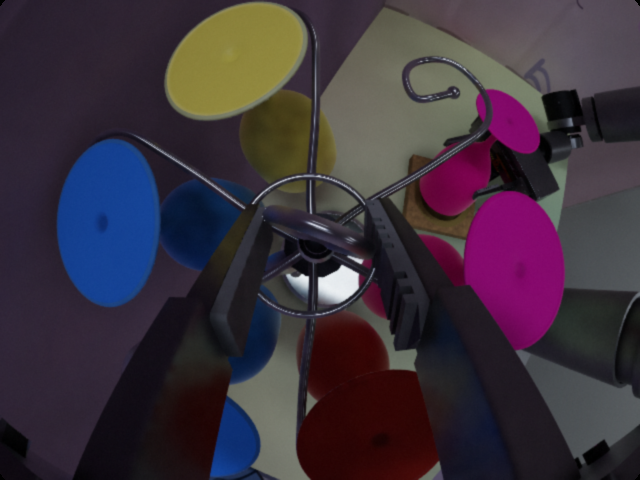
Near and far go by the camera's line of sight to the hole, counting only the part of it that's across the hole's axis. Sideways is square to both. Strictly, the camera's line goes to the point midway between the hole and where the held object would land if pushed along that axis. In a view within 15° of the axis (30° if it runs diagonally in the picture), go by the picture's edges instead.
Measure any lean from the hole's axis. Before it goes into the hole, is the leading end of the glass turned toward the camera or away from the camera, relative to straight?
toward
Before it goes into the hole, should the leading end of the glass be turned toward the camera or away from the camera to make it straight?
away
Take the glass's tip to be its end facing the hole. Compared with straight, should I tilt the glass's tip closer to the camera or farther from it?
Farther from the camera.
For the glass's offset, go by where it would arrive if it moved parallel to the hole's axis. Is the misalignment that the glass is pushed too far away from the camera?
No
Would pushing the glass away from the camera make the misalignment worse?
No
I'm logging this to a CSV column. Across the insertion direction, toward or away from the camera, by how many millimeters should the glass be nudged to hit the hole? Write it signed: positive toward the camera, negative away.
-14.3
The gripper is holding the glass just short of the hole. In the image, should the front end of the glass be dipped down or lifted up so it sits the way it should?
up
